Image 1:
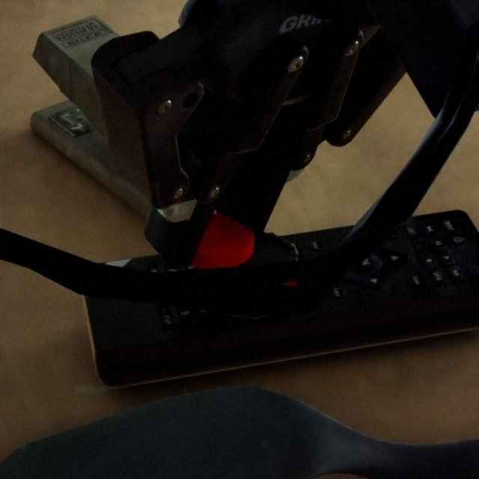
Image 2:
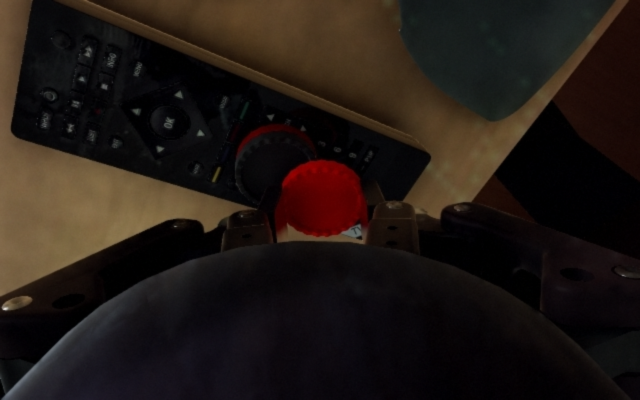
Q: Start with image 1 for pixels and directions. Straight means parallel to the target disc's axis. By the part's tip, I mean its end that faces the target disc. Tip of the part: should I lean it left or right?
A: Right.

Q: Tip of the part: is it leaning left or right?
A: Left.

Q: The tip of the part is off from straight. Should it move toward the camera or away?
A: away

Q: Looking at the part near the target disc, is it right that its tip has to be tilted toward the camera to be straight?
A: No

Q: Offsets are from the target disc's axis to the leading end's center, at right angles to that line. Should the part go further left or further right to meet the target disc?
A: right

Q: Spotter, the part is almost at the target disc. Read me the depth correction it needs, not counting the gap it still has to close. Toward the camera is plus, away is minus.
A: -5.2 mm

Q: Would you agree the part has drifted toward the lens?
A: Yes
